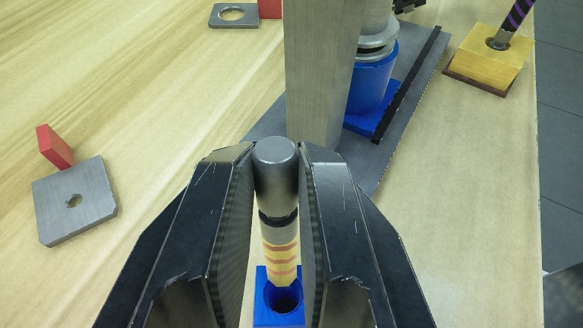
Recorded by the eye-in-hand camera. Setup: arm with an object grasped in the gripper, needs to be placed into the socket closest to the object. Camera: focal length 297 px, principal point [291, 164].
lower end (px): [282, 272]
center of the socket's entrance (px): [283, 293]
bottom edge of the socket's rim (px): [282, 314]

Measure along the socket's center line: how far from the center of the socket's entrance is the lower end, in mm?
Unclear from nearly end-on: probably 0 to 7 mm. A look from the side would settle it.
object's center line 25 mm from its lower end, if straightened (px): [279, 251]
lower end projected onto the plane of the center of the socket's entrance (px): [282, 275]

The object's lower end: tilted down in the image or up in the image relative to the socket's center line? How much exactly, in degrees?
10° down

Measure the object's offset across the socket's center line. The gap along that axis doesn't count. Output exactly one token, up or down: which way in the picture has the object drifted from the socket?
up

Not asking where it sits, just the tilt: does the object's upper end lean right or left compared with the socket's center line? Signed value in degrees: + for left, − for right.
0
